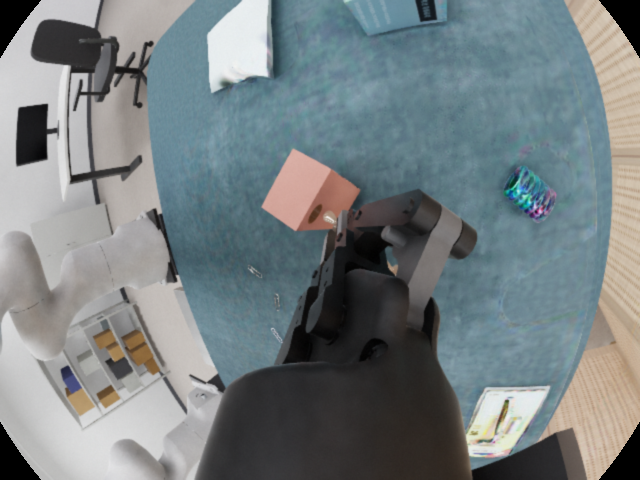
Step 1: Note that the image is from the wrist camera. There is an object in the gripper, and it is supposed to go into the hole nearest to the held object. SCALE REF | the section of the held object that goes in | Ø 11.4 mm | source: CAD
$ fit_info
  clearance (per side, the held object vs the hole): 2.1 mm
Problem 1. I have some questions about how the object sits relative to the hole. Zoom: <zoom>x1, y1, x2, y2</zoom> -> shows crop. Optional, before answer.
<zoom>280, 150, 380, 250</zoom>
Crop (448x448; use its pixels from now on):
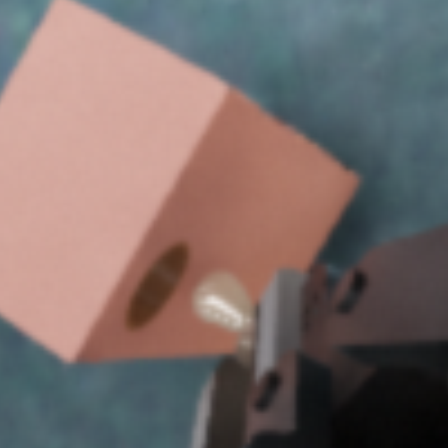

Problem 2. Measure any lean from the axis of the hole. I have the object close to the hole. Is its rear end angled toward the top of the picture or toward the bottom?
Bottom

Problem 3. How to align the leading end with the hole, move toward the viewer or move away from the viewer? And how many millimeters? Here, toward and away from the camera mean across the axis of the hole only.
Hard to tell from this view: probably between 6.0 mm toward and 4.0 mm away. I'd look again from closer, or from another side.
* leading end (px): x=204, y=286
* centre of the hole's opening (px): x=158, y=287
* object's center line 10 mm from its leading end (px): x=250, y=323
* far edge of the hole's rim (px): x=170, y=294
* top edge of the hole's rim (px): x=184, y=246
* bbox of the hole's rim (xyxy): [128, 246, 186, 327]
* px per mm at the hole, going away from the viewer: 2.0
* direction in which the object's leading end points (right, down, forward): [-0.72, -0.62, 0.32]
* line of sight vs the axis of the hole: 71°
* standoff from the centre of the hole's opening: 7.1 mm
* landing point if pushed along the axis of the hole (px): x=169, y=263
